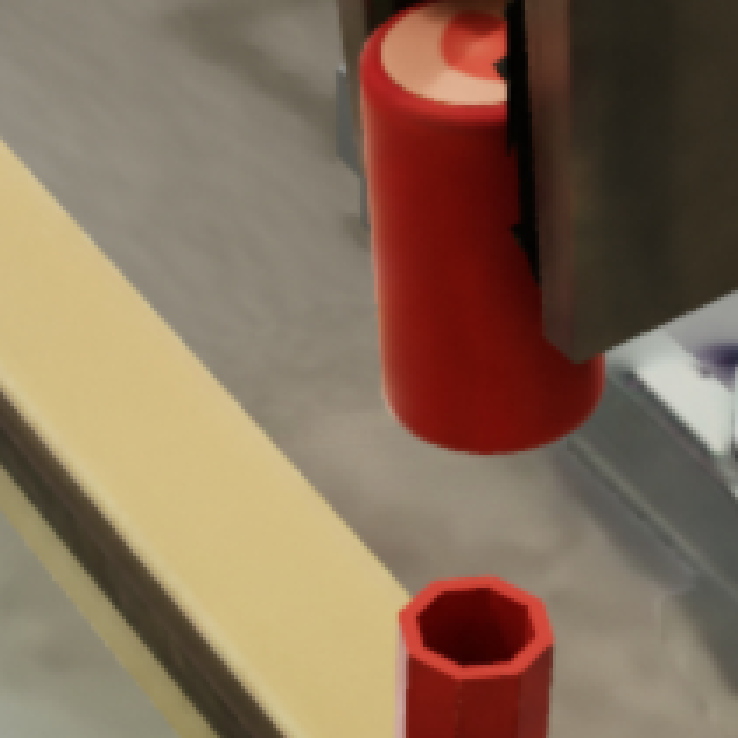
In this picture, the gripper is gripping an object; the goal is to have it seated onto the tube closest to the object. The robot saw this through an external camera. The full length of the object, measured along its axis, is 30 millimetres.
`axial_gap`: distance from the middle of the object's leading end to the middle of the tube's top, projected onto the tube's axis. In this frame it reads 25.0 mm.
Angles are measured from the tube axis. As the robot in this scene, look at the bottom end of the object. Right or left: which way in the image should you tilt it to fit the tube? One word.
left
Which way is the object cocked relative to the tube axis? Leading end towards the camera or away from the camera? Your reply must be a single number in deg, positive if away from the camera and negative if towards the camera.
0.7
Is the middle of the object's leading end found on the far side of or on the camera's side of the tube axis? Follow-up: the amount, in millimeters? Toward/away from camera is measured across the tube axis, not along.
0.4 mm to the camera's side
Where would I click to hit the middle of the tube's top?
(476, 626)
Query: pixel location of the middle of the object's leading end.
(493, 387)
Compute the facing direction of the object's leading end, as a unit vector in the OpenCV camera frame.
[0.03, 0.73, 0.69]
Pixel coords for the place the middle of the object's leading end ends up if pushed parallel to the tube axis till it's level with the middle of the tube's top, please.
(482, 629)
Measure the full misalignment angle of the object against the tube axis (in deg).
4.2
